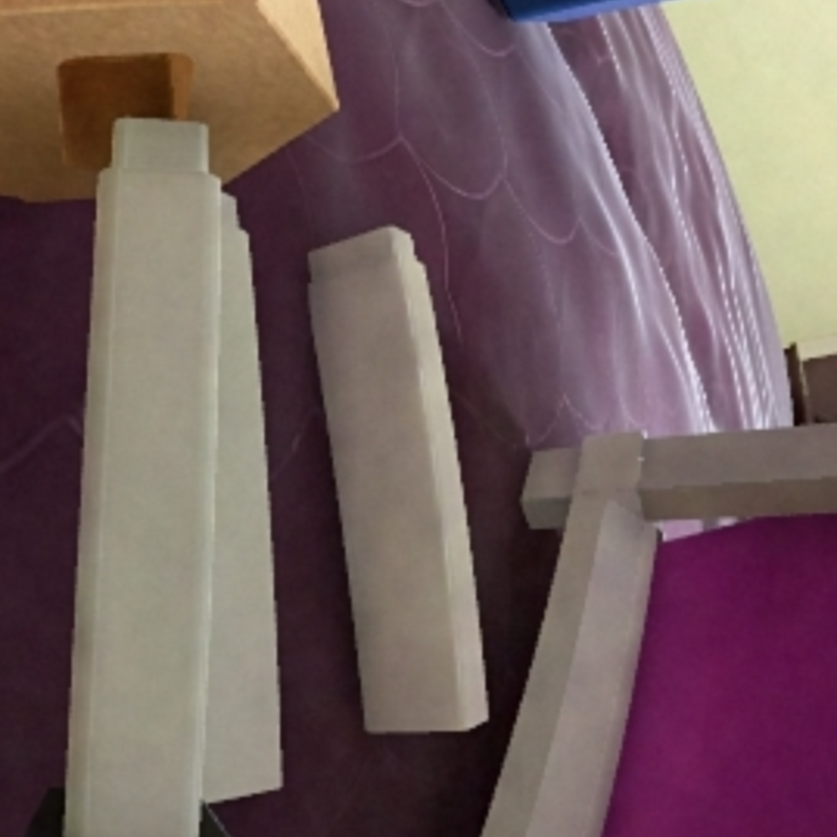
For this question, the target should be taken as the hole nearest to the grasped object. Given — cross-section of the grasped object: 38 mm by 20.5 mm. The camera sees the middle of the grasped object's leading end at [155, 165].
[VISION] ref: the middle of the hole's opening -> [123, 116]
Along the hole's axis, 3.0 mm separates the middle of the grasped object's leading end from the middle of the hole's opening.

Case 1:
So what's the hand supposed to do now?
Swing the grasped object's rear end 6.6° to the right, pivoting on its leading end. Shift the grasped object 4.9 mm to the left and 14.1 mm toward the viewer. Then slide it straight in.
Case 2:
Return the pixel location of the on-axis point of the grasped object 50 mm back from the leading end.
[145, 423]
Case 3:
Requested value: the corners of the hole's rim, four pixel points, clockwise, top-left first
[54, 59], [196, 52], [179, 165], [64, 171]
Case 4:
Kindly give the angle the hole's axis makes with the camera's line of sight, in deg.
59.7°
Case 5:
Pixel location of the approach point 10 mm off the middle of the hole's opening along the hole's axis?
[127, 166]
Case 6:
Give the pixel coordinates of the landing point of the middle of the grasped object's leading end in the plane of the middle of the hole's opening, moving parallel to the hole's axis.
[153, 151]
